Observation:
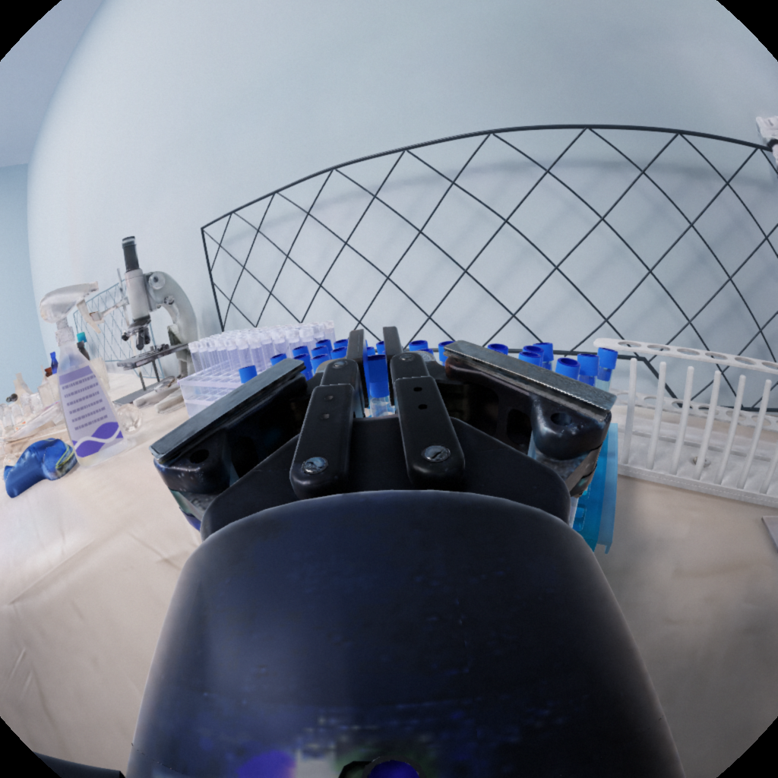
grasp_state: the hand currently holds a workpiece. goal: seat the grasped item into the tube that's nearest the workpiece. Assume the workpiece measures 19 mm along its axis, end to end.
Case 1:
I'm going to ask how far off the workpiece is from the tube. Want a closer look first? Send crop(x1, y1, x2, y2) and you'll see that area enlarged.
crop(340, 330, 440, 430)
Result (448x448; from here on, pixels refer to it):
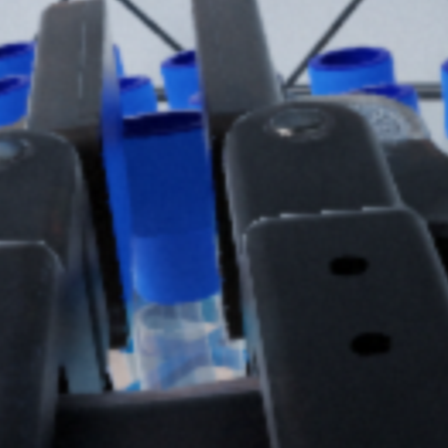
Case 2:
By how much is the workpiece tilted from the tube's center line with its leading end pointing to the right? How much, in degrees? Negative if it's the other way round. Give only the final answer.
-1
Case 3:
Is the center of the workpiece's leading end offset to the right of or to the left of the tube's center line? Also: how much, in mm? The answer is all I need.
right, 0.1 mm
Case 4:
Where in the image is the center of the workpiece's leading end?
(182, 291)
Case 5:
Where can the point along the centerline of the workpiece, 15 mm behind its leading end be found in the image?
(165, 157)
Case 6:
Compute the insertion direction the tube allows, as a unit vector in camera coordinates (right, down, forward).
[0.12, 0.94, 0.33]
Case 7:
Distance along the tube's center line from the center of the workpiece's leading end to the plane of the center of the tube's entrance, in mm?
2.7 mm
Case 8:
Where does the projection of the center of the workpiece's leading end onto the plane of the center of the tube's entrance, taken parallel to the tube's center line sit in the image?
(185, 314)
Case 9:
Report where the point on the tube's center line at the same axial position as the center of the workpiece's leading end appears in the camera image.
(180, 291)
